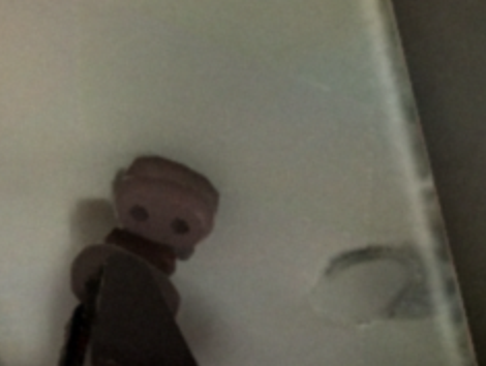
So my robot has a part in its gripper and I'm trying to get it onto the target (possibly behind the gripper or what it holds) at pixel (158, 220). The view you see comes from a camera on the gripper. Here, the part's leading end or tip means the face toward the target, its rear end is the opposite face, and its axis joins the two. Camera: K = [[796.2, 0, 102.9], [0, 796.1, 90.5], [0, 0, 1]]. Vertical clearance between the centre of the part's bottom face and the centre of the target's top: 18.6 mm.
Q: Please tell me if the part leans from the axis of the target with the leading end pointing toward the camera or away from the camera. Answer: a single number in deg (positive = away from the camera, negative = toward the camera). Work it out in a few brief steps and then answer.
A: If it were straight, the part would be seen about 46° from end-on
It's seen about 45° from end-on
Its rear end leans 46 - 45 = 1° toward the camera, so its leading end points away from the camera
Answer: +1
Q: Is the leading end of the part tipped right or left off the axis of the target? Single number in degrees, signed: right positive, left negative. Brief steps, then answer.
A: Leading end at (131, 278)
10 mm back along its center line: (109, 311)
If it were straight, that would be at (114, 314)
The difference has a component of 6.3 px left
At about 5.55 px/mm, that's 6.3 / 5.55 = 1.1 mm
Its rear end leans asin(1.1 / 10) = 6° that way, so its leading end points right
Answer: +6
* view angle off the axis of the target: 41°
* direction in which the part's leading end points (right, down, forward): [0.44, -0.40, 0.81]
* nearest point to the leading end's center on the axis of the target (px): (130, 277)
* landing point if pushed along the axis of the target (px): (159, 221)
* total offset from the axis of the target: 0.3 mm
